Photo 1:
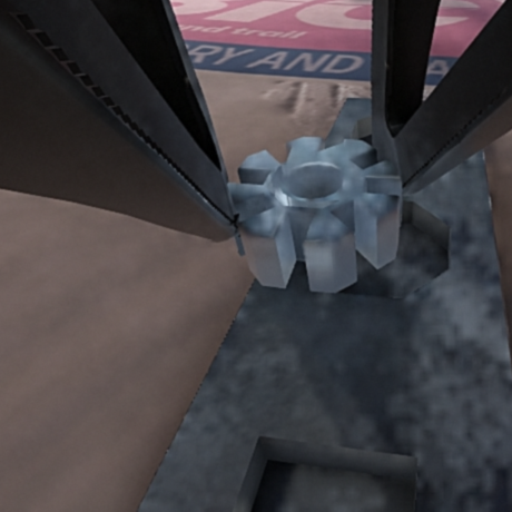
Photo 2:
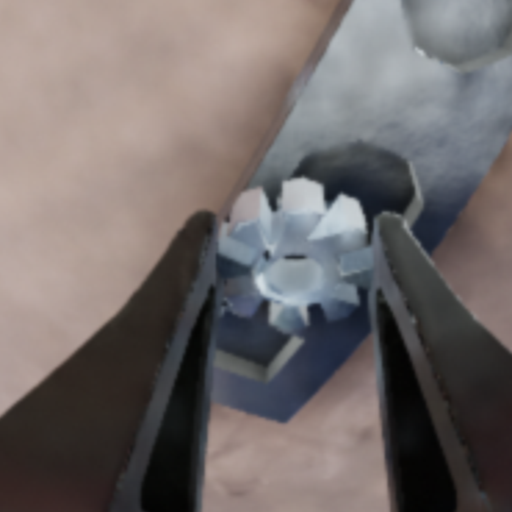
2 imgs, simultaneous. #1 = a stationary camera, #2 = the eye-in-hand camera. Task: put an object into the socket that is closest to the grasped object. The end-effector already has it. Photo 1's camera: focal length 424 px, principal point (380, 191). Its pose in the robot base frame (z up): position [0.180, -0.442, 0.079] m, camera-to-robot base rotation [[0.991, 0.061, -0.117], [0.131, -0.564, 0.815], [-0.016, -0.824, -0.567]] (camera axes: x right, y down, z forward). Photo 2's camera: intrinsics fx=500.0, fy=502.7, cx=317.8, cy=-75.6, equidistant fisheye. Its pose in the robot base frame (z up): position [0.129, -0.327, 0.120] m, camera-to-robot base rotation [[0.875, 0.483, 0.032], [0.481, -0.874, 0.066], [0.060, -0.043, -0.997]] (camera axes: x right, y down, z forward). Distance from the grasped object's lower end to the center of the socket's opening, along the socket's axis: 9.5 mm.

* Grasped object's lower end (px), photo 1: (320, 229)
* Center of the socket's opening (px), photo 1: (378, 240)
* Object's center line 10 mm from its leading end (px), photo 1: (315, 188)
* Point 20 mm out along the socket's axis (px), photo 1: (376, 163)
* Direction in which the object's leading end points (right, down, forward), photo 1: [0.00, 0.80, 0.60]
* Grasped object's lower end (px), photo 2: (294, 240)
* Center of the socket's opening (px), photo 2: (351, 206)
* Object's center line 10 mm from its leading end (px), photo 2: (295, 269)
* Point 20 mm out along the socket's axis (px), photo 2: (364, 254)
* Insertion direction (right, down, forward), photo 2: [-0.06, 0.04, 1.00]
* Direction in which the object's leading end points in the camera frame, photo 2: [-0.05, 0.00, 1.00]
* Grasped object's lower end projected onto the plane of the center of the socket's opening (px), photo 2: (294, 218)
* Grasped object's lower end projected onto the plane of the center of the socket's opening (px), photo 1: (325, 265)

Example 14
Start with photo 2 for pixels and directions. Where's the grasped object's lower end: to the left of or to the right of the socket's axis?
Left

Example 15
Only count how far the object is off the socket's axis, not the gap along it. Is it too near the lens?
No

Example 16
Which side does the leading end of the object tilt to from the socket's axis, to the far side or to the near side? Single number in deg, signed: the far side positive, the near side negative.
-3

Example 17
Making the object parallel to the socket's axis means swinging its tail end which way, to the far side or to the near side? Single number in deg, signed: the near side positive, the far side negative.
3

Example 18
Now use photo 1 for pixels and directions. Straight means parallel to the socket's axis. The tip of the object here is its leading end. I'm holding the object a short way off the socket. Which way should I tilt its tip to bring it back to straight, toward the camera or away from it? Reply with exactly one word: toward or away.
toward

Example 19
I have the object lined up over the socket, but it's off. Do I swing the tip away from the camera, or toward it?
Toward the camera.
